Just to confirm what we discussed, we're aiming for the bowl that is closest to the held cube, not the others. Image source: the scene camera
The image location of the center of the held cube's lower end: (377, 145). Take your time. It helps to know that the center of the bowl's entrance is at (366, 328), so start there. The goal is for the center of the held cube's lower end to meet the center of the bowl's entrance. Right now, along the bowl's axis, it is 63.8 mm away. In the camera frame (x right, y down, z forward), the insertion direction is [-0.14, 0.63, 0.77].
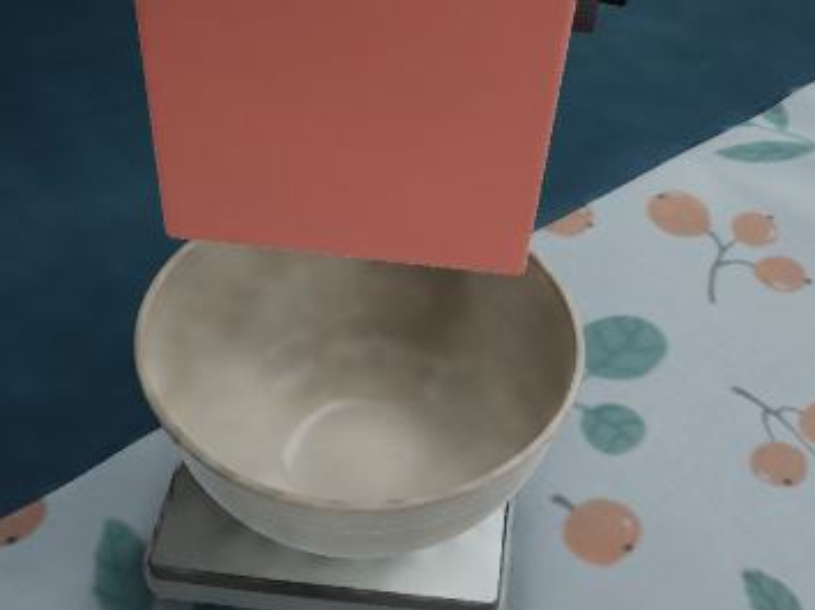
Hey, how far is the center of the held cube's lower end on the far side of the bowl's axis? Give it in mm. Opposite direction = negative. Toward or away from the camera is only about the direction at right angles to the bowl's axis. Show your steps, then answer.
Leading end at (377, 145), bowl at (366, 328)
Gap along the axis ≈ 63.8 mm
Pushed straight in, it lands at (373, 344)
Its miss has a component of 15.6 px to the near side
Scale that way ≈ 2.74 px/mm
Offset = 15.6 / 2.74 = 5.7 mm
Answer: -5.7
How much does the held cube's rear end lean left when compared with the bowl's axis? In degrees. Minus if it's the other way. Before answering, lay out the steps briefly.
Leading end at (377, 145)
30 mm back along its center line: (383, 26)
If it were straight, that would be at (379, 23)
The difference has a component of 3.5 px right
At about 5.04 px/mm, that's 3.5 / 5.04 = 0.7 mm
Its rear end leans asin(0.7 / 30) = 1° that way, so its leading end points left
Answer: -1
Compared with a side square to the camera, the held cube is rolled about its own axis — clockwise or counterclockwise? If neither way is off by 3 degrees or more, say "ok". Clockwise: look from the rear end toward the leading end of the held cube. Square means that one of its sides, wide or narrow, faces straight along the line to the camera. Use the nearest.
Clockwise
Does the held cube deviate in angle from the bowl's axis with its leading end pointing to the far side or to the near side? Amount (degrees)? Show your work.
If it were straight, the held cube would be seen about 53° from end-on
It's seen about 51° from end-on
Its rear end leans 53 - 51 = 2° to the near side, so its leading end points to the far side
Answer: Far side, 2 degrees
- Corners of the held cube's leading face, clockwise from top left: (254, 17), (548, 71), (521, 296), (165, 238)
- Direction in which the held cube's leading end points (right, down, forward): [-0.17, 0.61, 0.78]
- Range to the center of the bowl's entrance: 31.8 cm
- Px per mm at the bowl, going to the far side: 2.7
